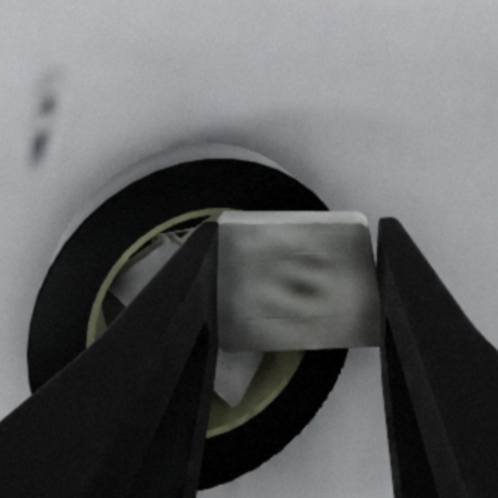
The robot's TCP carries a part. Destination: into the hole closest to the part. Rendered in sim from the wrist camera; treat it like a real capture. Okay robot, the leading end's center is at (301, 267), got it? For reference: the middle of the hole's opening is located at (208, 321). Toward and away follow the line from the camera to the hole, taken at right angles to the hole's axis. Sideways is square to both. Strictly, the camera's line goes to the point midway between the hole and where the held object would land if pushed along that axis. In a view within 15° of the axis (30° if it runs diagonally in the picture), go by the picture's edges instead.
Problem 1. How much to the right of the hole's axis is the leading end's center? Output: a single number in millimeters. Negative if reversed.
17.9
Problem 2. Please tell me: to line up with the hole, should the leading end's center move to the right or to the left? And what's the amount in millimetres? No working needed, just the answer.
left, 17.9 mm
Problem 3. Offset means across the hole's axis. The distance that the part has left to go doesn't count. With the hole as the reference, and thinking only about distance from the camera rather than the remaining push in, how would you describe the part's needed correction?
Further from the camera
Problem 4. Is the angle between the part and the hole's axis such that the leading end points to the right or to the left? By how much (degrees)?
right, 14.9°
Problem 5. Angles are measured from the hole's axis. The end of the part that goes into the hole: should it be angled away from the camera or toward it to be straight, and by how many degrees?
Toward the camera, 8.8°
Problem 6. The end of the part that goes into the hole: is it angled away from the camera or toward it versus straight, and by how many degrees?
Away from the camera, 8.8°
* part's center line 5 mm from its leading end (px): (300, 277)
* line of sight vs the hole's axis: 23.7°
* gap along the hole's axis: 6.9 mm
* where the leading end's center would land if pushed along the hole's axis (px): (292, 255)
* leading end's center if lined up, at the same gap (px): (213, 339)
